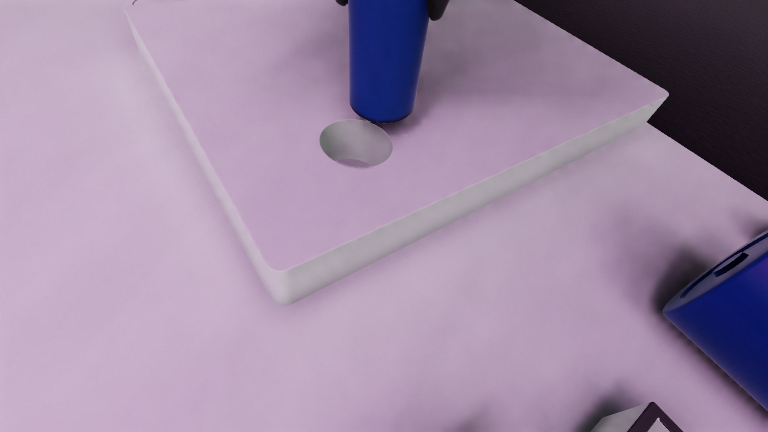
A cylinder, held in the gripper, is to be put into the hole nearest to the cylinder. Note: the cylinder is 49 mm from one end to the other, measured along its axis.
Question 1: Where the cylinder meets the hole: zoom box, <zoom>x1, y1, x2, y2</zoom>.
<zoom>240, 0, 510, 270</zoom>
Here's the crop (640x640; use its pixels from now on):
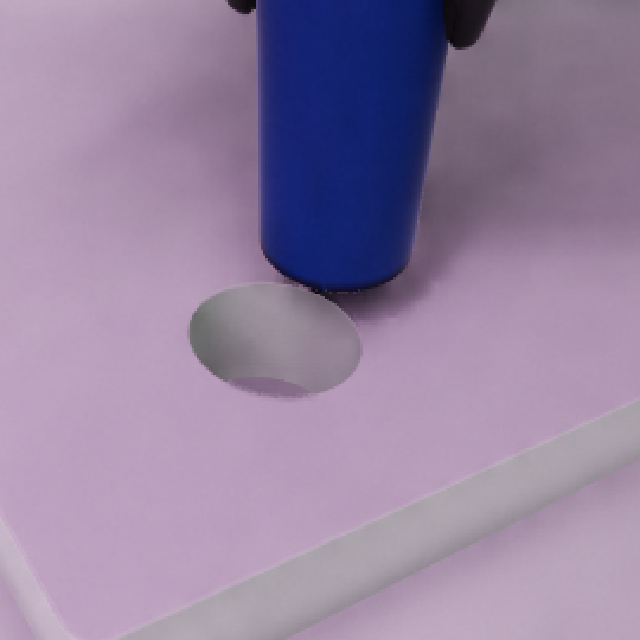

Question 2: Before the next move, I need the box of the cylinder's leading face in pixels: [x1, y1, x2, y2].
[259, 193, 413, 296]

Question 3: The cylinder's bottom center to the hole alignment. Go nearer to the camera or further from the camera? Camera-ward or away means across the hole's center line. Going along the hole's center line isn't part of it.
Nearer

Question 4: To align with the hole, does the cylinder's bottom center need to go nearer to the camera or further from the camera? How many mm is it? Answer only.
8 mm nearer

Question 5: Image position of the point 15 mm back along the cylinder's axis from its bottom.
(347, 102)

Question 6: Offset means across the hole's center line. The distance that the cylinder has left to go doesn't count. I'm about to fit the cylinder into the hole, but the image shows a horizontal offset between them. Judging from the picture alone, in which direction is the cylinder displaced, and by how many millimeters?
Right, 5 mm.

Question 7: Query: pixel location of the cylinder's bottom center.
(336, 242)

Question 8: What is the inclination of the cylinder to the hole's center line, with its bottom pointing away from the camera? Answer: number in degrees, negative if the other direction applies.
6

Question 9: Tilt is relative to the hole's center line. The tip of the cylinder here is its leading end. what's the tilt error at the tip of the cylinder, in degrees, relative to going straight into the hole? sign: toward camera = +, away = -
-6°

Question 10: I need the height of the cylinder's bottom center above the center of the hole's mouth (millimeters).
6

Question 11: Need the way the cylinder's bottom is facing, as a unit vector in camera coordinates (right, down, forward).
[-0.07, 0.55, 0.83]

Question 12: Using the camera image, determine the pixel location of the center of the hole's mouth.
(276, 335)

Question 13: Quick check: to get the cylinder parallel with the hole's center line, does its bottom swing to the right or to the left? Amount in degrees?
5 deg left

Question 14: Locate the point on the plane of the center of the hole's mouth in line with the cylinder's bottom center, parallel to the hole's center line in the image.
(327, 293)
